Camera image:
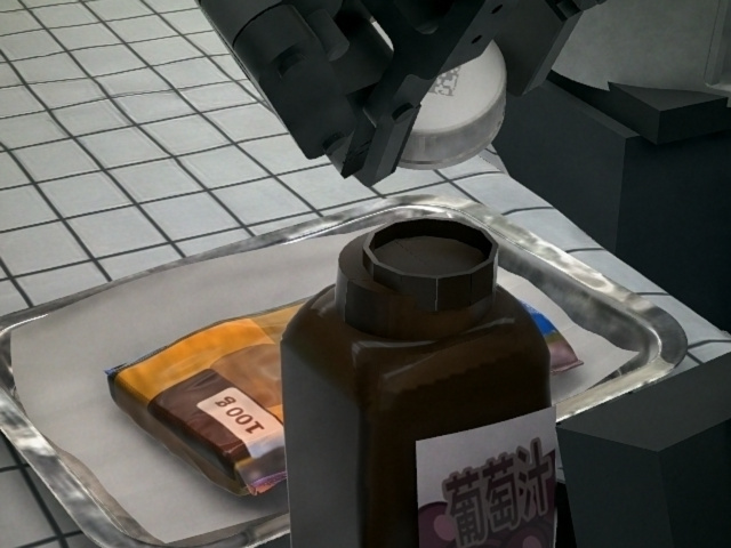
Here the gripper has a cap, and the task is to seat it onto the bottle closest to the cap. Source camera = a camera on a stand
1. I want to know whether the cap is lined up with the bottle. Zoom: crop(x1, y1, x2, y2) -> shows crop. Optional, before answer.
crop(210, 10, 550, 350)
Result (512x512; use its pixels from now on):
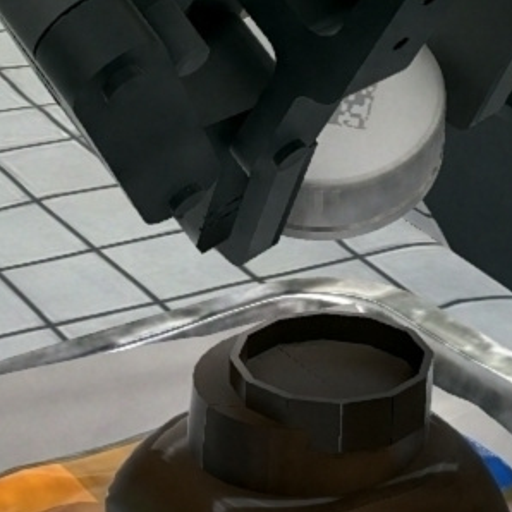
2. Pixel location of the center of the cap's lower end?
[319, 142]
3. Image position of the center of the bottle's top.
[332, 354]
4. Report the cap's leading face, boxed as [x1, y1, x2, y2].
[196, 49, 442, 240]
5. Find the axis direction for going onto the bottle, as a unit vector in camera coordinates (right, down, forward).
[0.00, 0.88, 0.48]
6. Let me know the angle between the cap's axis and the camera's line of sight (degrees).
39
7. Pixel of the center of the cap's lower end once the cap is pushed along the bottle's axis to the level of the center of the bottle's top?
[314, 341]
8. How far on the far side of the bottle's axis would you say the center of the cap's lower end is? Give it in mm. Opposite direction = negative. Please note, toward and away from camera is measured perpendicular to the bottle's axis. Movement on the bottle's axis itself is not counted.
4.6
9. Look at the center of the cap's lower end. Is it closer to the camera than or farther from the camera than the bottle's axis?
farther
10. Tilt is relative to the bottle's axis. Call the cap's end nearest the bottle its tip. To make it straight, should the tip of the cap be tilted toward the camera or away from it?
The tip should be tilted 29° toward the camera.
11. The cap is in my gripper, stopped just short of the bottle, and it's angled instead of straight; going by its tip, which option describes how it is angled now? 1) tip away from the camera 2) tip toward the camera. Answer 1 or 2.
1
